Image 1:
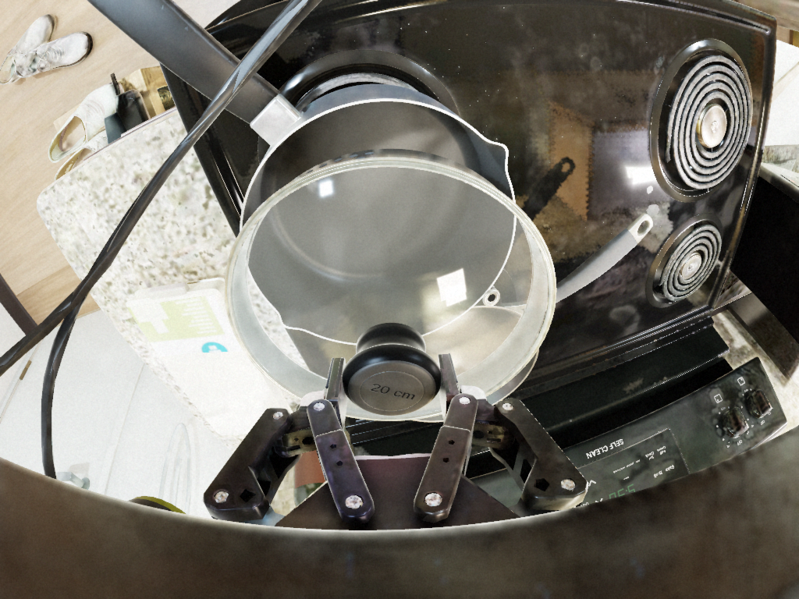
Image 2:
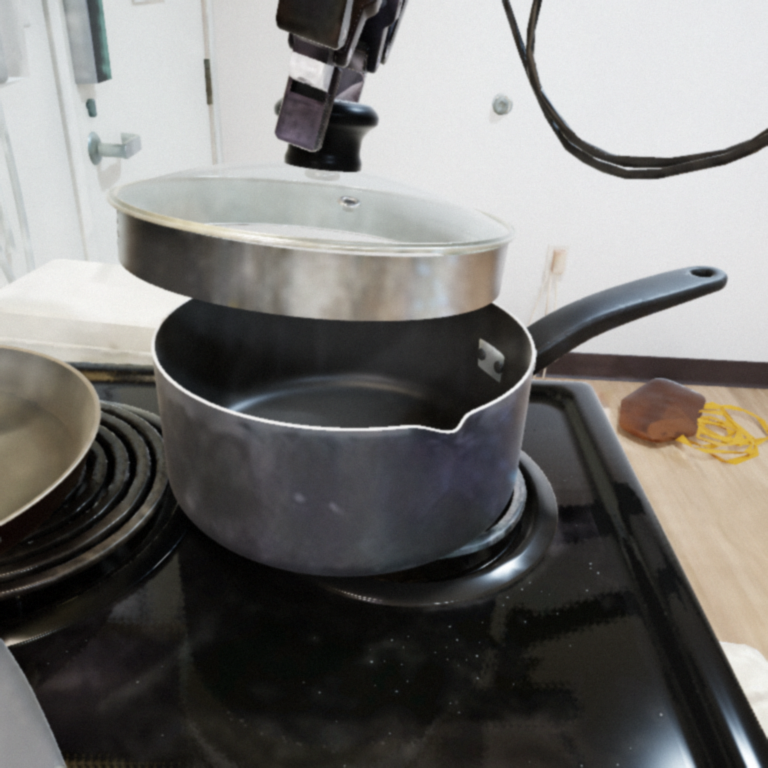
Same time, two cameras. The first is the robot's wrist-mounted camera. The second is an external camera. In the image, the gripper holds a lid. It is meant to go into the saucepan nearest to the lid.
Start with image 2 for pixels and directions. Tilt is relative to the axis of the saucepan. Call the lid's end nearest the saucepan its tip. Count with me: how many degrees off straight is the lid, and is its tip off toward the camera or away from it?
6 degrees, toward the camera.
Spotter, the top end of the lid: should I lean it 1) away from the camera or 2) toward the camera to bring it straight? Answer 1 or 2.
2
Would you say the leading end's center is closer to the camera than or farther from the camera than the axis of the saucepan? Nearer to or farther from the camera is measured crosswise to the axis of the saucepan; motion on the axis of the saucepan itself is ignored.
farther
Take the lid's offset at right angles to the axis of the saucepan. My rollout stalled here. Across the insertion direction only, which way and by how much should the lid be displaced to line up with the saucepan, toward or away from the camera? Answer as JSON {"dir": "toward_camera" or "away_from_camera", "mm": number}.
{"dir": "toward_camera", "mm": 5}
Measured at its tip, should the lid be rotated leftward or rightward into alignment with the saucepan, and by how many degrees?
Rightward, 4°
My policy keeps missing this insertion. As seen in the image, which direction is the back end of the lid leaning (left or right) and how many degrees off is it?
Right, 4 degrees
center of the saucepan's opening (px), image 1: [383, 244]
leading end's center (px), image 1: [389, 295]
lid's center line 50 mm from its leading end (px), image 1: [390, 348]
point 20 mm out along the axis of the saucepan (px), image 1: [386, 259]
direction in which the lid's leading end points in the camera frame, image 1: [-0.03, -0.60, 0.80]
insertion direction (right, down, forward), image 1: [-0.16, -0.63, 0.76]
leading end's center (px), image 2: [315, 264]
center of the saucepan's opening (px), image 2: [345, 332]
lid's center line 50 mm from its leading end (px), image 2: [323, 167]
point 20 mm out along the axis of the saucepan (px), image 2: [345, 298]
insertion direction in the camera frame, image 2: [-0.04, 0.87, 0.48]
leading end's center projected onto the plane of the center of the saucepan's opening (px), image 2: [315, 328]
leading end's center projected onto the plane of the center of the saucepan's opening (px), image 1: [382, 264]
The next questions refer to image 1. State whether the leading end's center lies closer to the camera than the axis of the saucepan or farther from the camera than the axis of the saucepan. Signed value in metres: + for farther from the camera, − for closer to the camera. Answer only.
0.017
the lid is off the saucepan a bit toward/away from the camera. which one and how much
away, 17 mm
